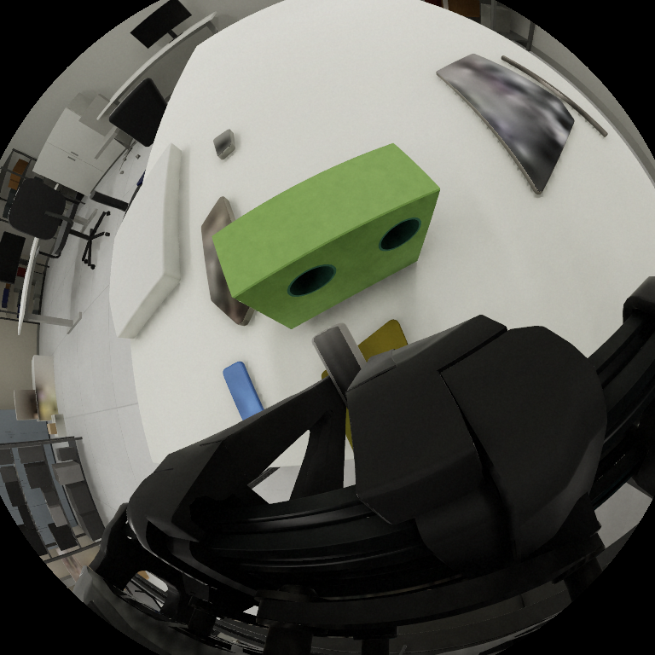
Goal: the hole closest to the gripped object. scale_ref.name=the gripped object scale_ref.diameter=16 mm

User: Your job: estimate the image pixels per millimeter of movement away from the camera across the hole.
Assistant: 0.9

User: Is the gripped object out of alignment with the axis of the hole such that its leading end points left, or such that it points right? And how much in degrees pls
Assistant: 1° left

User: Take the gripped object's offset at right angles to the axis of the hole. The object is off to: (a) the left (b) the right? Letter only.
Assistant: a

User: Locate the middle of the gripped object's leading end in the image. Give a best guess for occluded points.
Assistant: (326, 330)

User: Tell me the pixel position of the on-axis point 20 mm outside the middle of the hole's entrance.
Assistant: (332, 320)

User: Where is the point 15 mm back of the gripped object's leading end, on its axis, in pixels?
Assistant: (344, 361)

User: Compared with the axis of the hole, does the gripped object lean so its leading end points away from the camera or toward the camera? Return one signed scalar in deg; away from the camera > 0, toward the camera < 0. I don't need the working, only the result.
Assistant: -9

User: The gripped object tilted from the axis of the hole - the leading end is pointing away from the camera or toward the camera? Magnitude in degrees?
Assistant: 9° toward

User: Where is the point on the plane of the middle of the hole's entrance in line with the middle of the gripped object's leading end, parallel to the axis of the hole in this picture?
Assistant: (304, 285)

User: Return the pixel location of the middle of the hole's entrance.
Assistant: (312, 281)

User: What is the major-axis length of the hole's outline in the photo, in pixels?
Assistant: 49

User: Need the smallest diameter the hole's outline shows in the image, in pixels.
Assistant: 20
